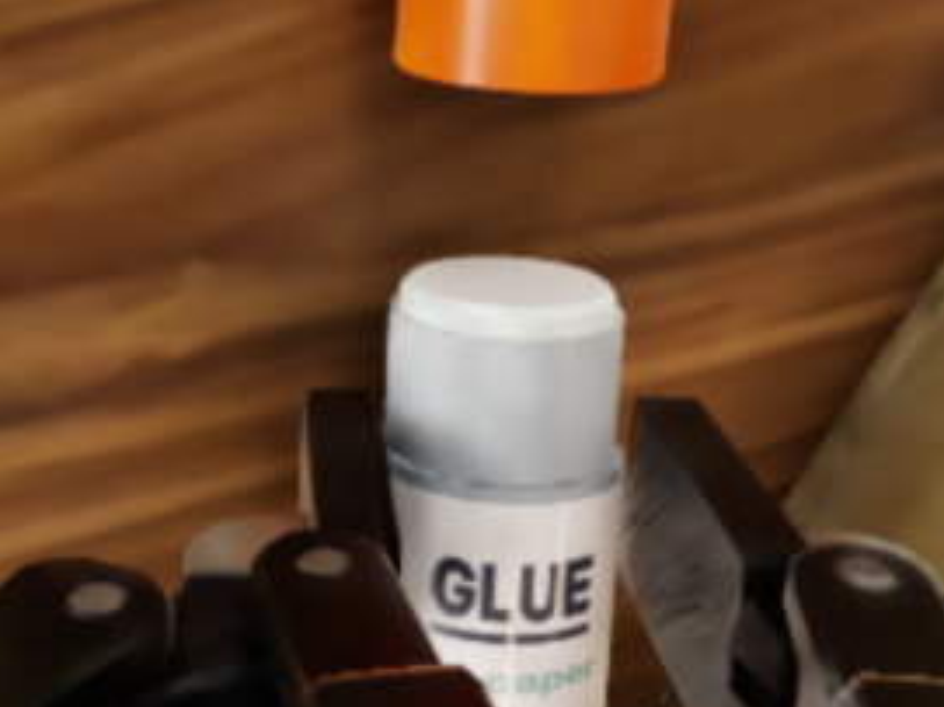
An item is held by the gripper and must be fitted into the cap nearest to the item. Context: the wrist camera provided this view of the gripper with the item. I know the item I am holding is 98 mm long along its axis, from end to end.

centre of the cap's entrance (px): (527, 67)
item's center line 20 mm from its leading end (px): (497, 456)
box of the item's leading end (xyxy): [401, 252, 617, 308]
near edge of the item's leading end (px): (504, 307)
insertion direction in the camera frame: [0.02, -0.96, -0.29]
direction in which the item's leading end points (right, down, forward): [0.01, -0.97, -0.24]
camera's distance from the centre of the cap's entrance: 16.1 cm
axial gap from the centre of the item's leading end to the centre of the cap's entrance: 21.8 mm
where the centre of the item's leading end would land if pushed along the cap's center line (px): (524, 73)
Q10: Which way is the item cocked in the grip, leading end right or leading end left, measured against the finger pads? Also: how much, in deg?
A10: 0.6° left
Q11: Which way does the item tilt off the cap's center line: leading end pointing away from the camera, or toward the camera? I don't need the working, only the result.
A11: away
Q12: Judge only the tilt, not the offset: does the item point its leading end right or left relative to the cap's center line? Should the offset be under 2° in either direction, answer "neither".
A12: neither
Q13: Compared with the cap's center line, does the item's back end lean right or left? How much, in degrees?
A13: 1.5° right
